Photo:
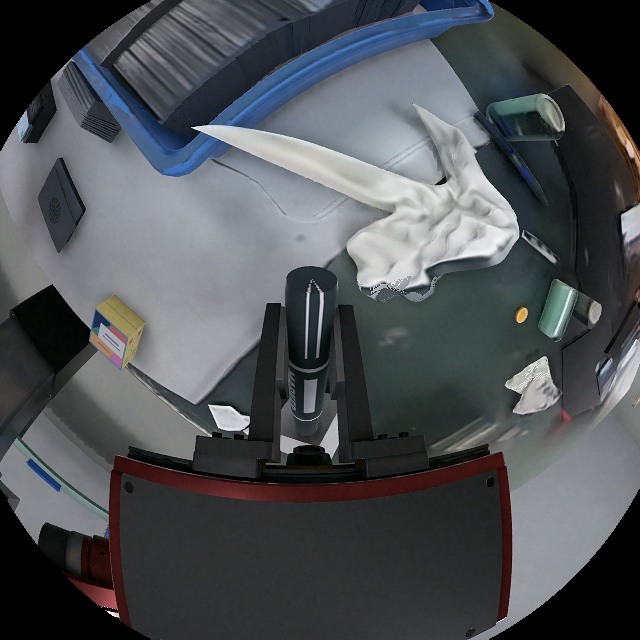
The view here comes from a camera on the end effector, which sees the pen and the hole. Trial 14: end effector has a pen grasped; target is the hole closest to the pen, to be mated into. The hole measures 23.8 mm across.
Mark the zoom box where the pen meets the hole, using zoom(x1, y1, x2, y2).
zoom(240, 350, 370, 480)
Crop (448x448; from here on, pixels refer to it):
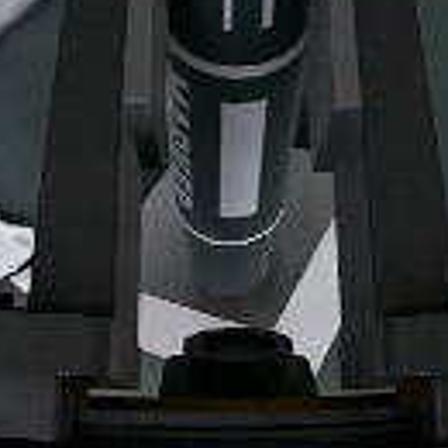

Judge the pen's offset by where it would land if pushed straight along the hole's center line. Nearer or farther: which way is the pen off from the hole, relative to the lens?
Nearer

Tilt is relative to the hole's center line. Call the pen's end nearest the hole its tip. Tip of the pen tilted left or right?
Left

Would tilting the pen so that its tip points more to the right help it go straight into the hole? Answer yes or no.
yes

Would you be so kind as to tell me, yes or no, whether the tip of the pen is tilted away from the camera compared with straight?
Yes

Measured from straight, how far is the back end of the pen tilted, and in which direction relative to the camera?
19°, toward the camera
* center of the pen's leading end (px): [227, 259]
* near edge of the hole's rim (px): [251, 295]
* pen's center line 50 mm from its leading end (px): [230, 155]
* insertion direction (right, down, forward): [0.21, 0.86, 0.46]
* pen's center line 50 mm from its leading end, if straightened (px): [166, 111]
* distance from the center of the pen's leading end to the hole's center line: 6.1 mm
